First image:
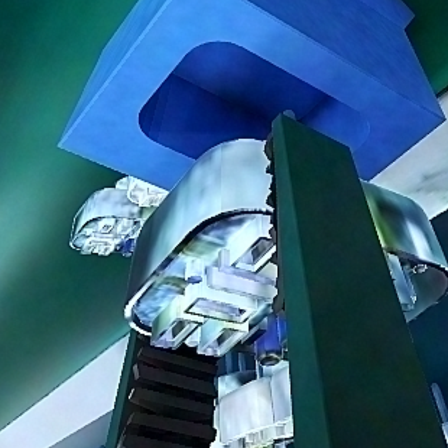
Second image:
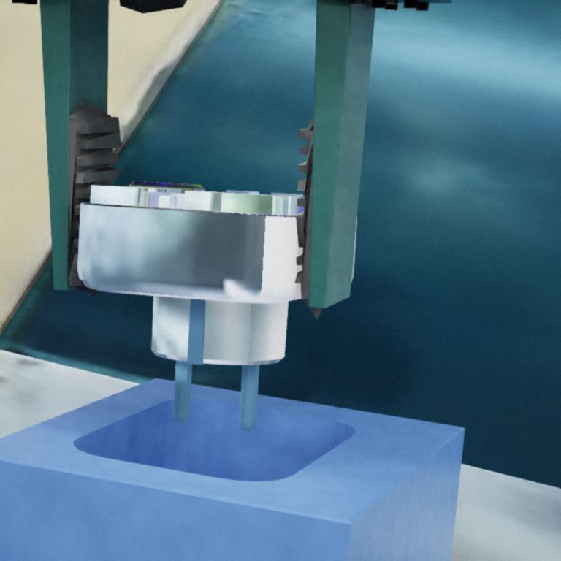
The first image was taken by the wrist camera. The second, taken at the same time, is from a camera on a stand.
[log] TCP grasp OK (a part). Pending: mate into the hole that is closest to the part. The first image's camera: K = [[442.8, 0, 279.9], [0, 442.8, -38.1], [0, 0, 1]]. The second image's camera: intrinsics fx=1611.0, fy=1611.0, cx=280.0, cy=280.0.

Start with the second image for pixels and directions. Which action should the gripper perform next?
Swing the part's rear end 4° toward the viewer, pivoting on its leading end. Shift the part 2 mm to the right and 6 mm toward the viewer. Then guide it straight in.
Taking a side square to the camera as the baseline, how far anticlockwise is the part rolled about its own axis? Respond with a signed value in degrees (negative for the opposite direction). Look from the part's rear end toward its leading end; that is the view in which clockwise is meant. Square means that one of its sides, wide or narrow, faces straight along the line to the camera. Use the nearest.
-19
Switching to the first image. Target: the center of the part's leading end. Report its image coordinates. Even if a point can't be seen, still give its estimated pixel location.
(273, 127)
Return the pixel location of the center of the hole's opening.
(256, 127)
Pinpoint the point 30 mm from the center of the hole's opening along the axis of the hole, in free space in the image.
(255, 200)
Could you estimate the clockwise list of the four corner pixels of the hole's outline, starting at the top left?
(208, 27), (384, 125), (293, 202), (124, 128)
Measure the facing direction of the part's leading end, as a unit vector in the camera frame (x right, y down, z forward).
[-0.12, -0.46, 0.88]
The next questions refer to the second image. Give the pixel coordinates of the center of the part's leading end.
(213, 427)
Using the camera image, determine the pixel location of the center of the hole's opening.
(221, 436)
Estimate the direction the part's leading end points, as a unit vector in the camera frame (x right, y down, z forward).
[-0.06, 1.00, 0.06]
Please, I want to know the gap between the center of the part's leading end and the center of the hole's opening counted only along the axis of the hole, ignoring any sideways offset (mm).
1 mm
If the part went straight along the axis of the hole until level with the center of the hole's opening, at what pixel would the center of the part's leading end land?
(213, 430)
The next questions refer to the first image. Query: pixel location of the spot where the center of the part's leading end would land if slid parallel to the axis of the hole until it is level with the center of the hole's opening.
(273, 126)
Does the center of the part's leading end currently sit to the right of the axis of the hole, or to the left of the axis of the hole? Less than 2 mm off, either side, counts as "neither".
right
